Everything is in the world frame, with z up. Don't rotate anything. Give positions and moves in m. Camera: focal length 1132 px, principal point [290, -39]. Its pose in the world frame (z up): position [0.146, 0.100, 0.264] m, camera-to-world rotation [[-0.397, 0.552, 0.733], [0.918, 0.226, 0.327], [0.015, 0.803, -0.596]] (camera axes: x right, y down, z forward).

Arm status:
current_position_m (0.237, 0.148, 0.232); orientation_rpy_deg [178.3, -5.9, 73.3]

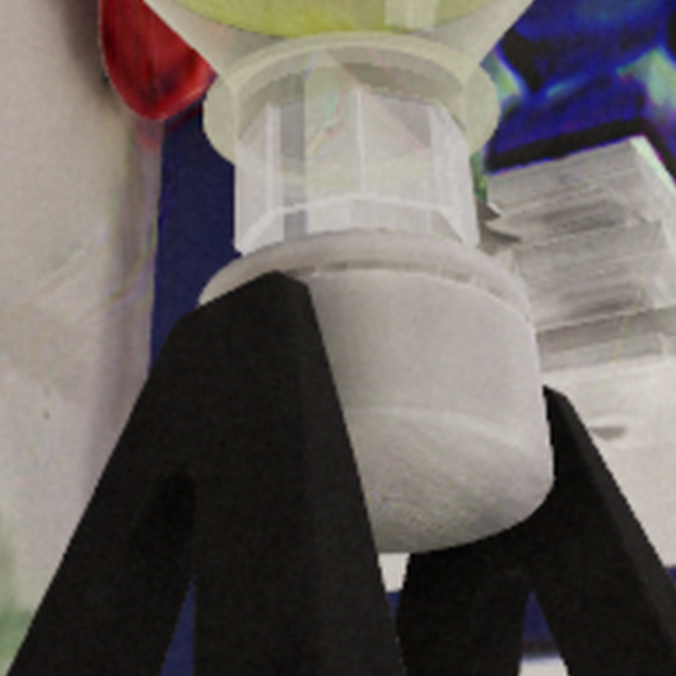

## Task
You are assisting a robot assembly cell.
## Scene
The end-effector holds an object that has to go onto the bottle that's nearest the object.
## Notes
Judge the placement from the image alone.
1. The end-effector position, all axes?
(0.237, 0.148, 0.232)
